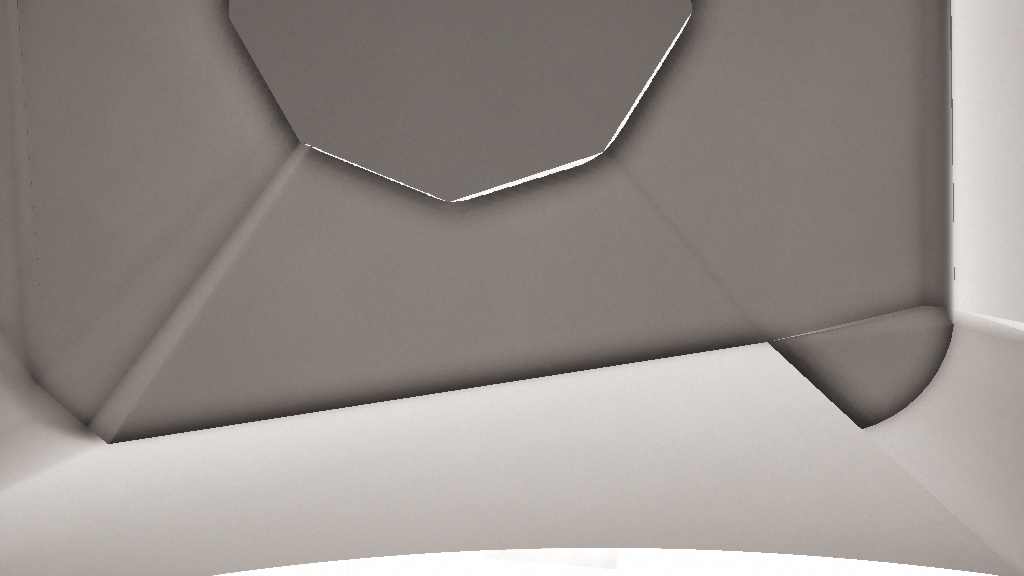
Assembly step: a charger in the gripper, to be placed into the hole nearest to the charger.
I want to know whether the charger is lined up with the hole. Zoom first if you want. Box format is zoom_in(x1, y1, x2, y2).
zoom_in(340, 276, 640, 576)
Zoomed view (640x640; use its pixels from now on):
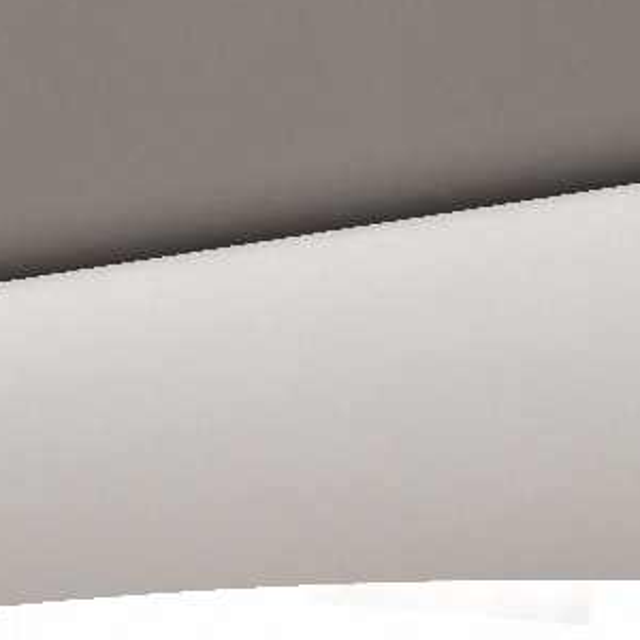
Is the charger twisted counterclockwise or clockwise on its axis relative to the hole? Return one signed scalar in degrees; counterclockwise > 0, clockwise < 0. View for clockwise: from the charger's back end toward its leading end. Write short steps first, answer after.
Across its leading end, its midline runs from [271, 621] to [560, 582]
Matched to the hole, that would run from [269, 602] to [566, 600]
So it's rolled about 14° counterclockwise
Final answer: 14
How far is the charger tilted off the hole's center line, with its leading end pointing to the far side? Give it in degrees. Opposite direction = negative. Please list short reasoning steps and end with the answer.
Leading end at [417, 601]
10 mm back along its center line: [411, 408]
If it were straight, that would be at [433, 428]
The difference has a component of 22.1 px to the far side
At about 12.59 px/mm, that's 22.1 / 12.59 = 1.8 mm
Its back end leans asin(1.8 / 10) = 10° that way, so its leading end points to the near side
Final answer: -10
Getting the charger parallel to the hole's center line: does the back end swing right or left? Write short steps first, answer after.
Leading end at [417, 601]
10 mm back along its center line: [411, 408]
If it were straight, that would be at [433, 428]
The difference has a component of 24.6 px left
At about 21.68 px/mm, that's 24.6 / 21.68 = 1.1 mm
Its back end leans asin(1.1 / 10) = 6° that way, so its leading end points right
Final answer: right
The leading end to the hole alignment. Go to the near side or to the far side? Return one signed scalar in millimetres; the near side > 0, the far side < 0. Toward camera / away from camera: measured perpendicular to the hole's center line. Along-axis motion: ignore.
-5.6
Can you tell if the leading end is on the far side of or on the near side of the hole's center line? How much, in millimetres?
near side, 5.6 mm
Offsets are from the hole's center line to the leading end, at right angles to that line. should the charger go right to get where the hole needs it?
yes
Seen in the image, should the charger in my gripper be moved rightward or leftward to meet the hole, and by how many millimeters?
Rightward, 1.5 mm
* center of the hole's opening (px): [451, 564]
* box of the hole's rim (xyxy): [290, 503, 609, 628]
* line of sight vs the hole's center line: 52°
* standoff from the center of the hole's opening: 2.0 mm
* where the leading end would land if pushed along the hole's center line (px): [414, 635]
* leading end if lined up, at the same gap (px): [454, 531]
